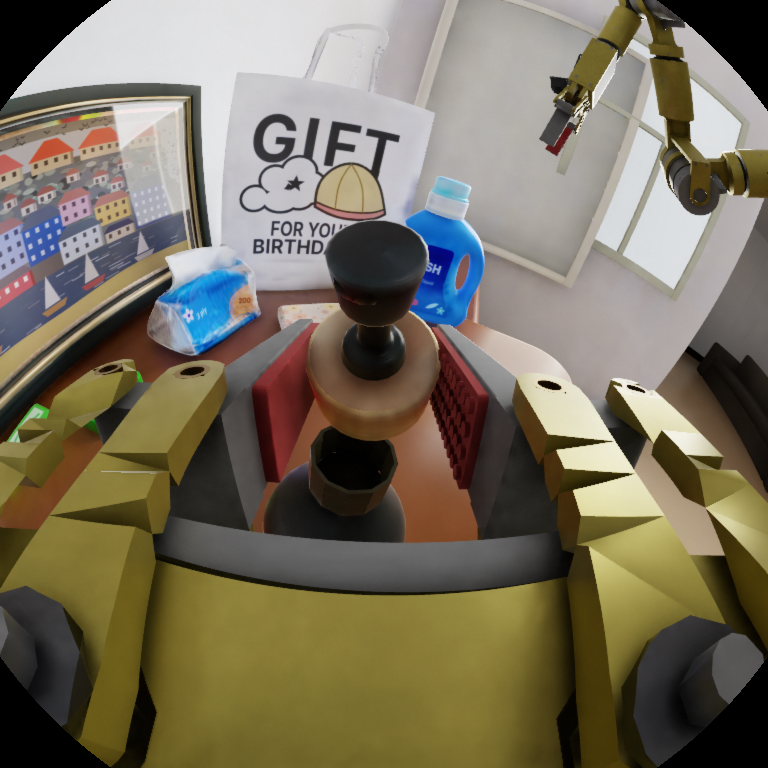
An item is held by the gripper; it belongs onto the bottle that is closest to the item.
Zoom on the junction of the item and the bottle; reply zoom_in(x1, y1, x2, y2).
zoom_in(160, 140, 610, 590)
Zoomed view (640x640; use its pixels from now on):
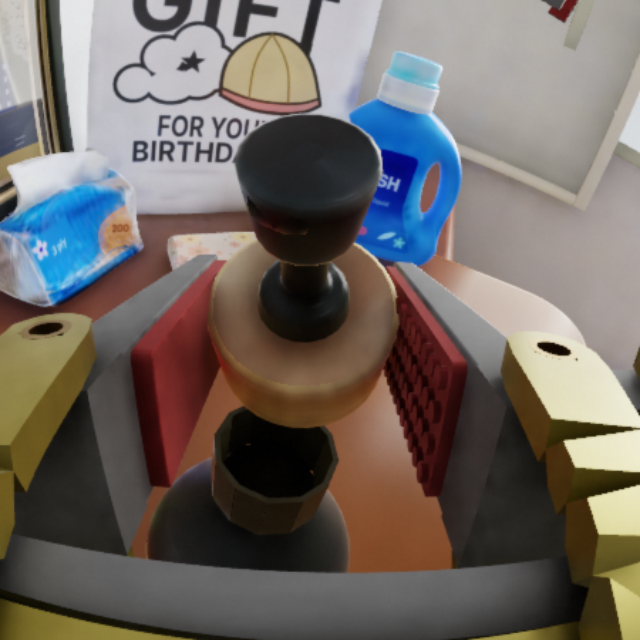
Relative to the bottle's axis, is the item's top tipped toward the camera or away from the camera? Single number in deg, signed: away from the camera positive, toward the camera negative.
-23
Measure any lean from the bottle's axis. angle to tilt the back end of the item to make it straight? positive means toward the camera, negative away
-23°
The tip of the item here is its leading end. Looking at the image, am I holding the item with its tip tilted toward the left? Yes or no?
No
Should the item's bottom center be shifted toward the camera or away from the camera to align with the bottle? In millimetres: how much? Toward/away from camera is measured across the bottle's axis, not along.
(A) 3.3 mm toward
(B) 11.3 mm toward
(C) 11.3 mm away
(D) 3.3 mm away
B
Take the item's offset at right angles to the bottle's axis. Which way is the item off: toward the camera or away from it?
Away from the camera, 11.3 mm.
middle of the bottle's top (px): (276, 448)
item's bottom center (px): (301, 351)
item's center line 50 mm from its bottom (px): (307, 195)
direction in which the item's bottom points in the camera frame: [-0.05, 0.44, 0.90]
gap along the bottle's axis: 23.4 mm
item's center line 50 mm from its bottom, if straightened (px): (361, 142)
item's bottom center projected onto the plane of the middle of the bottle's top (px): (284, 414)
